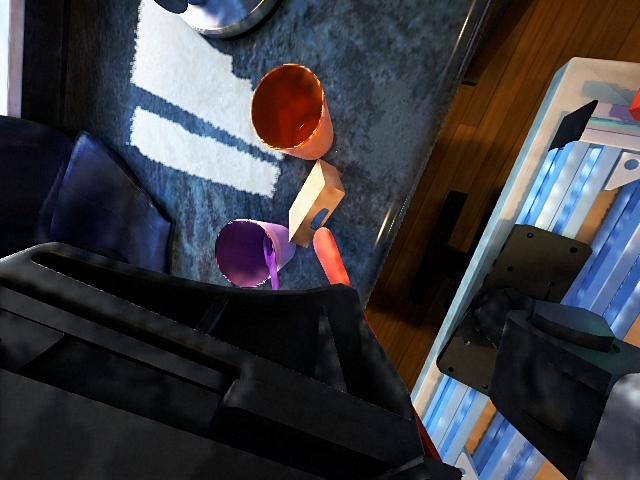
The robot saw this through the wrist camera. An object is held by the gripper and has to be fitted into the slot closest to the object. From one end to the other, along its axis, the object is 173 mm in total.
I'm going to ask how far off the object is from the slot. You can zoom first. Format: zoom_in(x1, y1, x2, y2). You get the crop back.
zoom_in(230, 190, 370, 330)
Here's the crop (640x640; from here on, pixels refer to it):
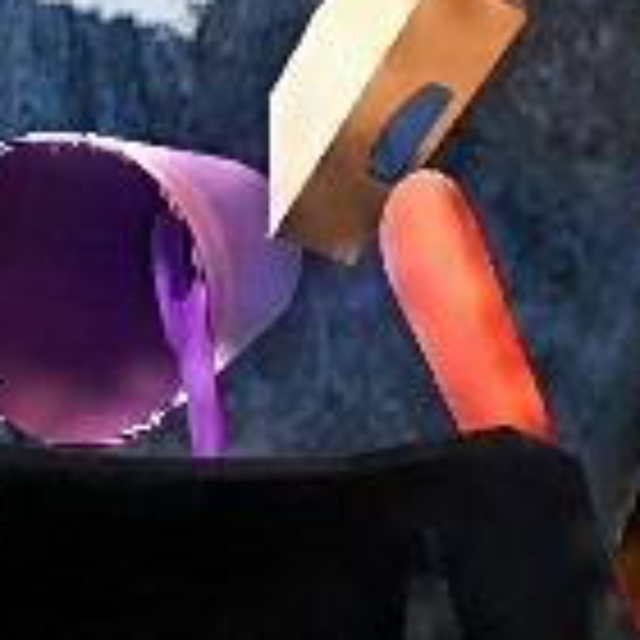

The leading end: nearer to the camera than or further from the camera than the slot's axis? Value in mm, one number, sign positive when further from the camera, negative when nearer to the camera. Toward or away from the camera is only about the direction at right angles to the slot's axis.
+0.6

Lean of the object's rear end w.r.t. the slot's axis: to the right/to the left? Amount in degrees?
Right, 9 deg

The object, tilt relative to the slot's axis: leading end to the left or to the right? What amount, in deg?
Left, 9 deg

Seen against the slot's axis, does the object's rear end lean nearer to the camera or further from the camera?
Nearer

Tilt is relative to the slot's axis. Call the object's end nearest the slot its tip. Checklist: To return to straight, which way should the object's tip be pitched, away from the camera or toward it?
The tip should be pitched 5° toward the camera.

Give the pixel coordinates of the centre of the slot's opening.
[404, 132]

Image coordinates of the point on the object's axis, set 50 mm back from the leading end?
[481, 367]

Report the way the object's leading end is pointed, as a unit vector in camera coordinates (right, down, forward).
[-0.24, -0.56, 0.79]

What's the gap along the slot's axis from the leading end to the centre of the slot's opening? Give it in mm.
20.1 mm

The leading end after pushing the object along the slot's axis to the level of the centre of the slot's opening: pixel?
[395, 136]

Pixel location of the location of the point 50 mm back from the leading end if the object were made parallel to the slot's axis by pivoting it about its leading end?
[435, 398]
